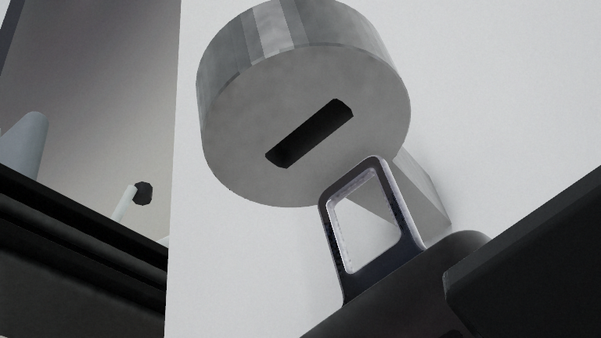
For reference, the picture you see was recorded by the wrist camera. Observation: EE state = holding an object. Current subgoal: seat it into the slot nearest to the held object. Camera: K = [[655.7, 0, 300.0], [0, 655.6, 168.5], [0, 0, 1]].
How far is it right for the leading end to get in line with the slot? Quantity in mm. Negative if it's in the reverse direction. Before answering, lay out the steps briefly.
Leading end at [348, 175], slot at [308, 135]
Gap along the axis ≈ 17.7 mm
Pushed straight in, it lands at [332, 128]
Its miss has a component of 24.1 px right
Scale that way ≈ 3.87 px/mm
Offset = 24.1 / 3.87 = 6.2 mm
So: -6.2
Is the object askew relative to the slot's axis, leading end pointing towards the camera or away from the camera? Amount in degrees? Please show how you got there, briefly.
If it were straight, the object would be seen about 46° from end-on
It's seen about 41° from end-on
Its tail end leans 46 - 41 = 5° towards the camera, so its leading end points away from the camera
So: 5° away
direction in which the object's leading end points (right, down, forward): [-0.17, -0.61, 0.78]
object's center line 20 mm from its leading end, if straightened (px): [369, 238]
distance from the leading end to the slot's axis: 6.2 mm
